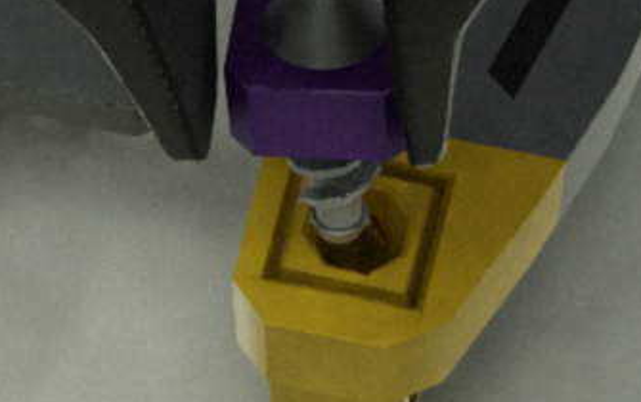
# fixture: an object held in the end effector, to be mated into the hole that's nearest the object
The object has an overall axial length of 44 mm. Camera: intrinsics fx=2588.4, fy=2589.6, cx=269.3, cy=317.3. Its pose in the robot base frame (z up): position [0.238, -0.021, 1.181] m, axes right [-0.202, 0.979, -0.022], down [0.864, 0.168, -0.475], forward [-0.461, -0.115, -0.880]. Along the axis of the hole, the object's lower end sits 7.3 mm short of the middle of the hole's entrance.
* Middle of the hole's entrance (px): (358, 225)
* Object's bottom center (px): (340, 229)
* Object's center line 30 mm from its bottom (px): (327, 50)
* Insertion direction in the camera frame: [0.02, 0.47, 0.88]
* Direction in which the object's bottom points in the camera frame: [0.07, 0.64, 0.77]
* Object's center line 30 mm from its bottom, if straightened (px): (340, 91)
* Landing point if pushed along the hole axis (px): (340, 259)
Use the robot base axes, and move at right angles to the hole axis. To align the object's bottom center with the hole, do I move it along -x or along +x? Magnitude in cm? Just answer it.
-x, 0.51 cm
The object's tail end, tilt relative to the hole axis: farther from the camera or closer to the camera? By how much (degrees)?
Farther, 11°
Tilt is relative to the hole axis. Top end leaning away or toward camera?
away
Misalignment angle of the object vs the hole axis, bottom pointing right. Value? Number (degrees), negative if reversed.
3
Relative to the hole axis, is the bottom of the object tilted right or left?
Right
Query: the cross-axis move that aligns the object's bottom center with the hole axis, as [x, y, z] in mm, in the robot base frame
[-5.1, 1.3, 0.0]
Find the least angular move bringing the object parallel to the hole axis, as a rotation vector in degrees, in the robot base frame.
[-5, 11, 0]
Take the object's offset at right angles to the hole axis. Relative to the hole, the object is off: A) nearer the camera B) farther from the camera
A
